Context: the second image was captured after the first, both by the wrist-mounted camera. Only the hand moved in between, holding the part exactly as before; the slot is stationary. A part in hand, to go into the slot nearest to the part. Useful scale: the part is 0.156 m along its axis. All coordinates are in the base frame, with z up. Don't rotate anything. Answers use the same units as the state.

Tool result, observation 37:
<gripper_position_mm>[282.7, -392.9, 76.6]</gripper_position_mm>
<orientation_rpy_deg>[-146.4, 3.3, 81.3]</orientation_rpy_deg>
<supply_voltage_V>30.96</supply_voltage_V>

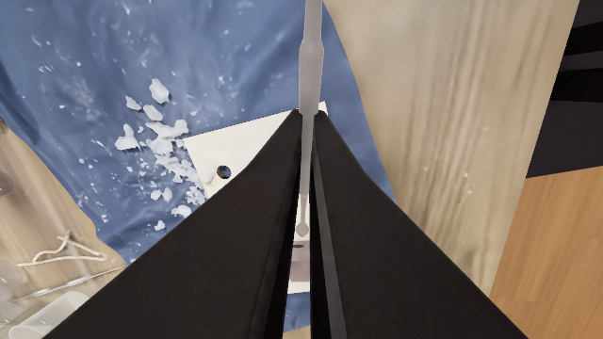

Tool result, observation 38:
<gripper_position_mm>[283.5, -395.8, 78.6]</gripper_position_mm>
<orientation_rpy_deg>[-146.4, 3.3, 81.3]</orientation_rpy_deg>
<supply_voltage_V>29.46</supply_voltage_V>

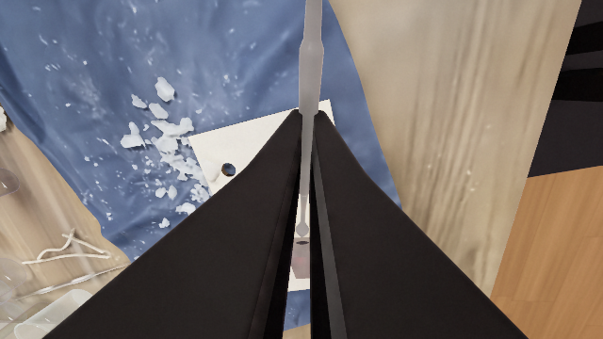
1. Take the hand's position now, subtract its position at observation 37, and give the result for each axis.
[0.8, -2.9, 2.0]
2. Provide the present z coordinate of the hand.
78.6 mm
